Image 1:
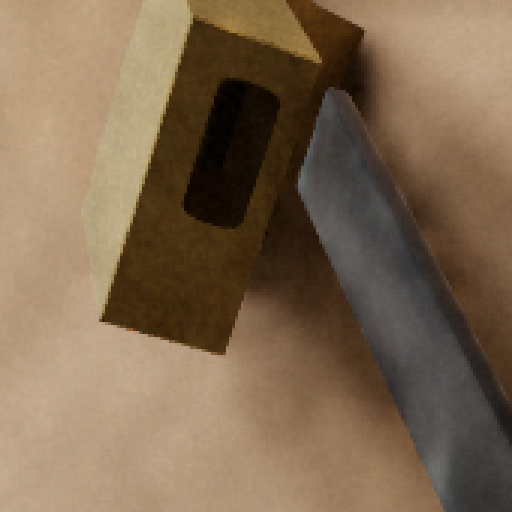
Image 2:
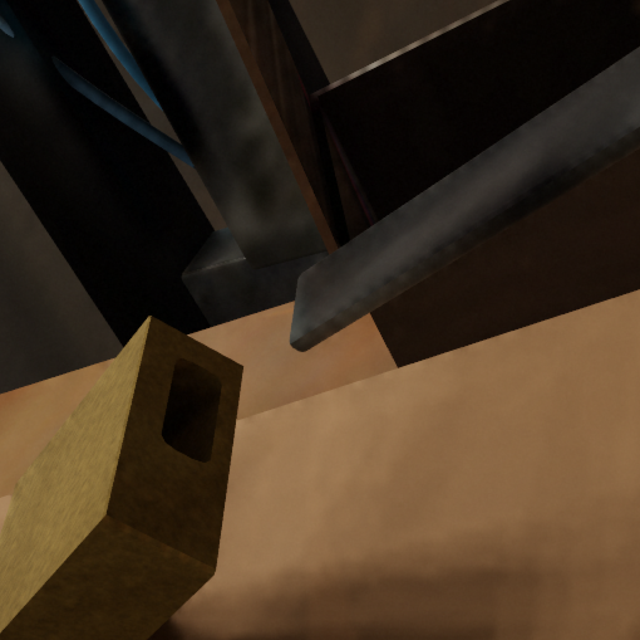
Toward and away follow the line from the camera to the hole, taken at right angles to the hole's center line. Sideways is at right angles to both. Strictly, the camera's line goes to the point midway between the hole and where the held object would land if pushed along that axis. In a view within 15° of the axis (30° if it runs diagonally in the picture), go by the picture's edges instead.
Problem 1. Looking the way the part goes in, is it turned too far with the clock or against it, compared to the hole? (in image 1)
Against it
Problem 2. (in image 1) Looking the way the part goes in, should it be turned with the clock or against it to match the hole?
With it
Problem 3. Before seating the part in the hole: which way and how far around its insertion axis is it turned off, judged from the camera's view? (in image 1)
counterclockwise 4°
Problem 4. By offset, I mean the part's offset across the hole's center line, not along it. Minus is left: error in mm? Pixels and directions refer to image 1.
10.4 mm
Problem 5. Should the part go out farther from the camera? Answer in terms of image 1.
Yes
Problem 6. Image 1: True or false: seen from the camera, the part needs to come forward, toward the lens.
False
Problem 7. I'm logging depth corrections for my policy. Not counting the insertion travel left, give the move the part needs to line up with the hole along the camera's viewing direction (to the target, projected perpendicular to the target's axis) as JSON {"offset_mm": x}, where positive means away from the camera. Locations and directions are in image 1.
{"offset_mm": 2.5}
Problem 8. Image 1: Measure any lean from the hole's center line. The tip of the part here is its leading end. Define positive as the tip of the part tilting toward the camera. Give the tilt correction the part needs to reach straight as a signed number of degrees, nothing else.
-13
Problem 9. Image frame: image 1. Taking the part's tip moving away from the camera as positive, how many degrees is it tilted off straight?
-13°
